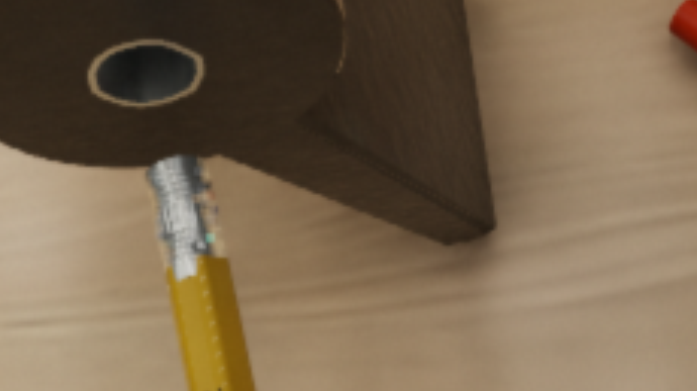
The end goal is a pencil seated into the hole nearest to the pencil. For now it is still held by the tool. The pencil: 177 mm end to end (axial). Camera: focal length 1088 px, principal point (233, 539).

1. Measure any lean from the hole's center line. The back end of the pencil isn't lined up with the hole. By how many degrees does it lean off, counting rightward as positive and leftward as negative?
+5°
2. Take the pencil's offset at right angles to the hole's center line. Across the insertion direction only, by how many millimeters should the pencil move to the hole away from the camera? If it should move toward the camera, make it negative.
-5 mm
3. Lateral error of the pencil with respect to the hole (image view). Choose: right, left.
Right
